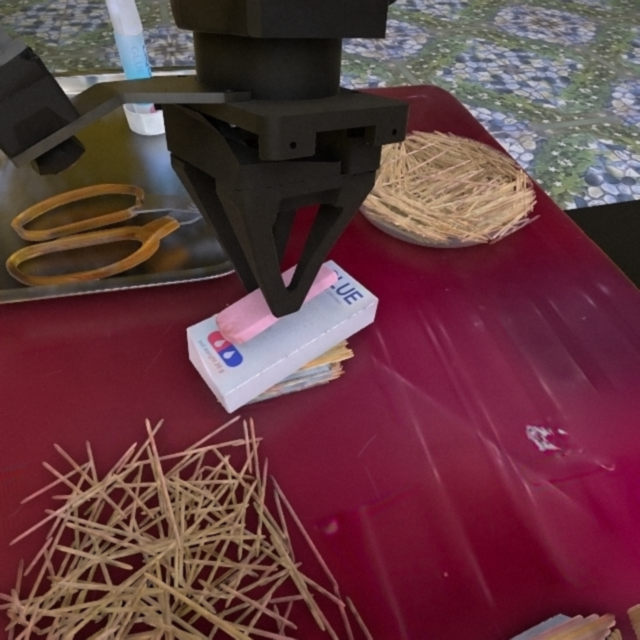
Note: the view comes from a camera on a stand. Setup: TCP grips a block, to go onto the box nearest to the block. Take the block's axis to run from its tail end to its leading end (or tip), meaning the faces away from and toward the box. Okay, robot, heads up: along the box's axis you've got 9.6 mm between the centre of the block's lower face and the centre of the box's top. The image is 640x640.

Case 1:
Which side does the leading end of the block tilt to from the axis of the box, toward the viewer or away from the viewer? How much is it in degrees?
Toward, 8°
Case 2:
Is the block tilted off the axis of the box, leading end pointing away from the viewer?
No
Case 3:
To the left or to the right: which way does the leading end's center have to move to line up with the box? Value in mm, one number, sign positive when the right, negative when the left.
2.2
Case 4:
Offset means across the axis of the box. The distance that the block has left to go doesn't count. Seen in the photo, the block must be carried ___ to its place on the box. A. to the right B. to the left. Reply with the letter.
A
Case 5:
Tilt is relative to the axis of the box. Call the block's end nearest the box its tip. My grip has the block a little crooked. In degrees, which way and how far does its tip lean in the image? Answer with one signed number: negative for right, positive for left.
-13°
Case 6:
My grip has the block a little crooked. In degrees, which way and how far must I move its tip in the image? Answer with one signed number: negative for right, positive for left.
13°
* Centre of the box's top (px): (281, 316)
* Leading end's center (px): (277, 303)
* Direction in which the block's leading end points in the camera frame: [0.20, 0.71, 0.68]
